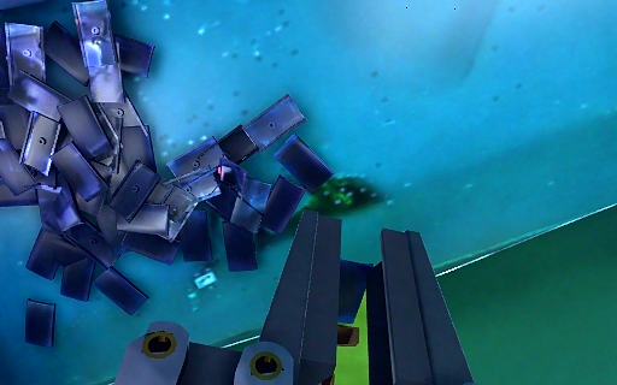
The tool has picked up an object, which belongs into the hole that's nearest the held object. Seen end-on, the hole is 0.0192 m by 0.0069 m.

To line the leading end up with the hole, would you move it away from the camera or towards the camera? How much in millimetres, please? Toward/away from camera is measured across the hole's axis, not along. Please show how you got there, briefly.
Leading end at [332, 319], hole at [327, 333]
Gap along the axis ≈ 3.3 mm
Pushed straight in, it lands at [331, 323]
Its miss has a component of 10.3 px away from the camera
Scale that way ≈ 2.45 px/mm
Offset = 10.3 / 2.45 = 4.2 mm
=> towards, 4.2 mm
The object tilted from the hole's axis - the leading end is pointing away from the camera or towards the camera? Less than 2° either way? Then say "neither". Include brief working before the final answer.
If it were straight, the object would be seen about 32° from end-on
It's seen about 45° from end-on
Its rear end leans 45 - 32 = 13° away from the camera, so its leading end points towards the camera
=> towards
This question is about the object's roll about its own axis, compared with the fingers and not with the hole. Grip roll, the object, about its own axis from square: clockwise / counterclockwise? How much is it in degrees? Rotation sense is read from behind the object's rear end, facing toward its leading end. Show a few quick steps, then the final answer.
Across its leading end, its midline runs from [312, 315] to [353, 323]
Square in the fingers, that would run from [312, 315] to [353, 323]
So it's rolled about 0°
=> 0°
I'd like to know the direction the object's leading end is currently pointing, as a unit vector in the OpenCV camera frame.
[-0.19, 0.84, 0.51]
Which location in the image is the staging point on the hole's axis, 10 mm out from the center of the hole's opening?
[331, 318]
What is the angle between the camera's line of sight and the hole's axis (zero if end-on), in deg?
30°
